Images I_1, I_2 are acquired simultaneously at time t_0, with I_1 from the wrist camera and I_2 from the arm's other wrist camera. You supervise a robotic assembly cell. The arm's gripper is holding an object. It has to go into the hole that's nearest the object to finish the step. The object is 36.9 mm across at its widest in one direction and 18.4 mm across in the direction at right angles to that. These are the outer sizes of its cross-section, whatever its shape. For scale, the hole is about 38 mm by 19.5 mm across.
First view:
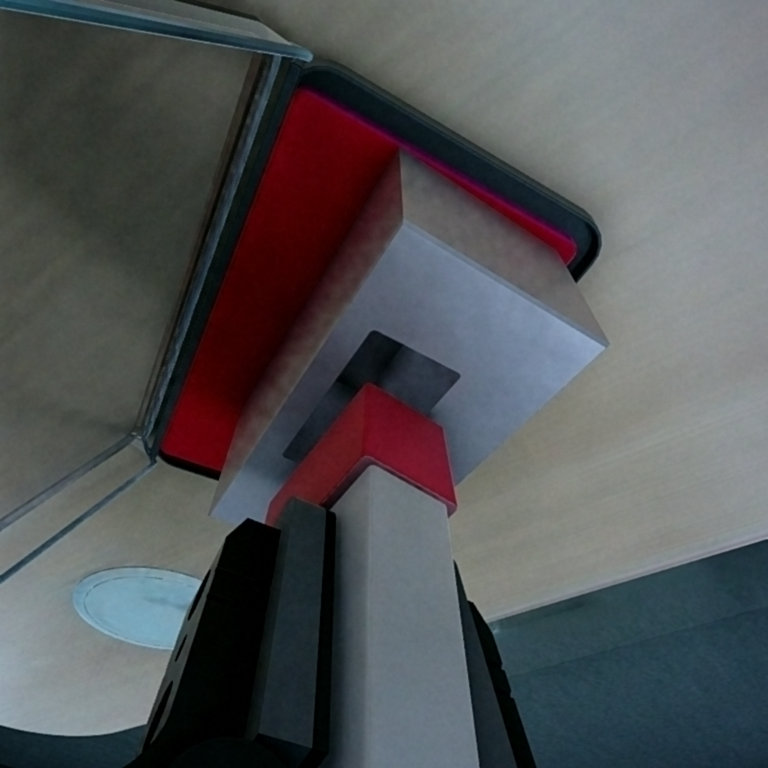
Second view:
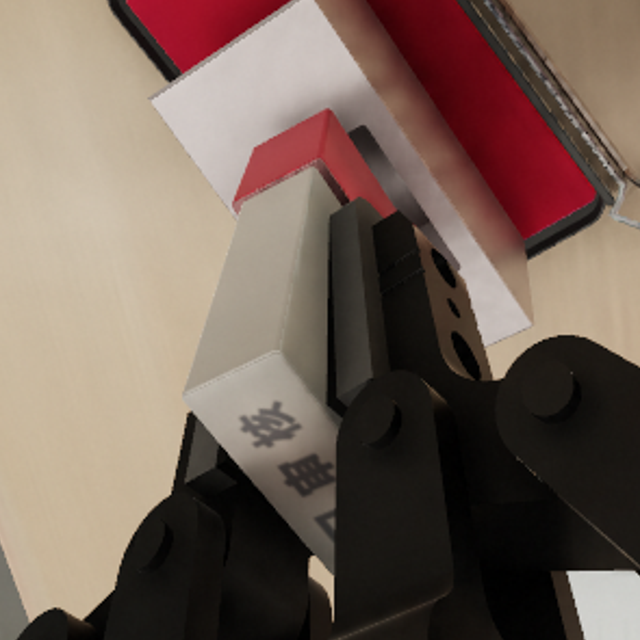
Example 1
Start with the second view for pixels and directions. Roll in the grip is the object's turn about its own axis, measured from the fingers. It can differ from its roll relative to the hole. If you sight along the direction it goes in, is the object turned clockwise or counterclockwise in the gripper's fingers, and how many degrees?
Clockwise, 6.5 degrees
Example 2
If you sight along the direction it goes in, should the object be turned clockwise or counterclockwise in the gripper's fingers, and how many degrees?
Counterclockwise, 6.5 degrees
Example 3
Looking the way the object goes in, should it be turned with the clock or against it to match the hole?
Against it
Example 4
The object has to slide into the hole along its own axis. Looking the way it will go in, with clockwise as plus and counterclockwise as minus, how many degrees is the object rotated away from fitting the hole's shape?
+4.1°
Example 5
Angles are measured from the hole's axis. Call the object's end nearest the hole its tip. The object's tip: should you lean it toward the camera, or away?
away
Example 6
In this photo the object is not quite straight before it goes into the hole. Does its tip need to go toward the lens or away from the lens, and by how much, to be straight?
Away from the lens, 1.7°
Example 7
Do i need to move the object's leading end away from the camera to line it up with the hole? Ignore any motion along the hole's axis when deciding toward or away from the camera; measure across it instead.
yes
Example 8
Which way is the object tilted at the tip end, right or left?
Left
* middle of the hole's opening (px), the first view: (365, 418)
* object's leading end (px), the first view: (352, 467)
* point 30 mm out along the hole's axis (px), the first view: (359, 551)
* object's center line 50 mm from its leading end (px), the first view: (335, 731)
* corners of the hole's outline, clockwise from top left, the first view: (372, 328), (462, 375), (360, 487), (280, 456)
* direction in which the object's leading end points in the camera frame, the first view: [-0.01, -0.50, 0.87]
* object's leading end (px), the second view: (337, 198)
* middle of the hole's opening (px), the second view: (375, 218)
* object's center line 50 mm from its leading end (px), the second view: (318, 382)
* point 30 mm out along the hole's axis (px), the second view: (350, 297)
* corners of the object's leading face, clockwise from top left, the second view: (251, 148), (329, 106), (420, 246), (345, 282)
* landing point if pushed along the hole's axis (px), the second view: (342, 188)
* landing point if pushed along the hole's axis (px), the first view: (353, 450)
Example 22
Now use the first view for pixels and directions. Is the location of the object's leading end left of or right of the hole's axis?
left
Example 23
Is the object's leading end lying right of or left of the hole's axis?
left
